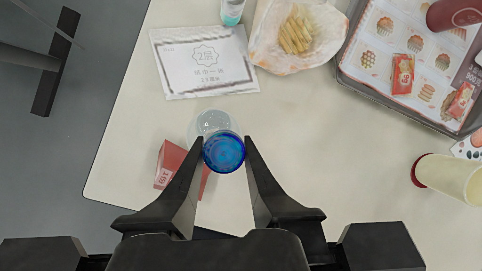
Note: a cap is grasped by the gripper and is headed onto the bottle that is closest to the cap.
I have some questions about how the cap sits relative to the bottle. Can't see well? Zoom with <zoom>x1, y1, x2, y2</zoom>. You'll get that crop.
<zoom>180, 60, 280, 160</zoom>
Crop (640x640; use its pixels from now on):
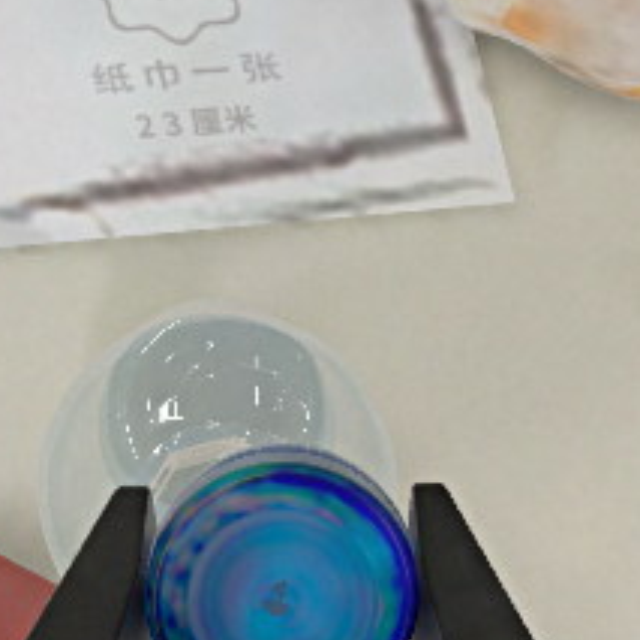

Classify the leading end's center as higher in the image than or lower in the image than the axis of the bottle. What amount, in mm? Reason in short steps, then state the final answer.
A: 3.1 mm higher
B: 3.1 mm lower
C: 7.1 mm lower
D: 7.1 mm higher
Leading end at (283, 569), bottle at (224, 533)
Gap along the axis ≈ 37.4 mm
Pushed straight on, it lands at (269, 512)
Its miss has a component of 19.3 px up in the image
Scale that way ≈ 6.31 px/mm
Offset = 19.3 / 6.31 = 3.1 mm
=> A

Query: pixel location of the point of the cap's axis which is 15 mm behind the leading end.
(283, 600)

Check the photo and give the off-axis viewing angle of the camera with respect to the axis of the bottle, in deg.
12°

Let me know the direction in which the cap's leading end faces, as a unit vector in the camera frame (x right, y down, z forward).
[-0.08, -0.17, 0.98]

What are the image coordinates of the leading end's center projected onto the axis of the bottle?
(227, 595)

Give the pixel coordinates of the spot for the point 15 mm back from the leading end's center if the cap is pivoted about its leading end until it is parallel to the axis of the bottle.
(291, 600)
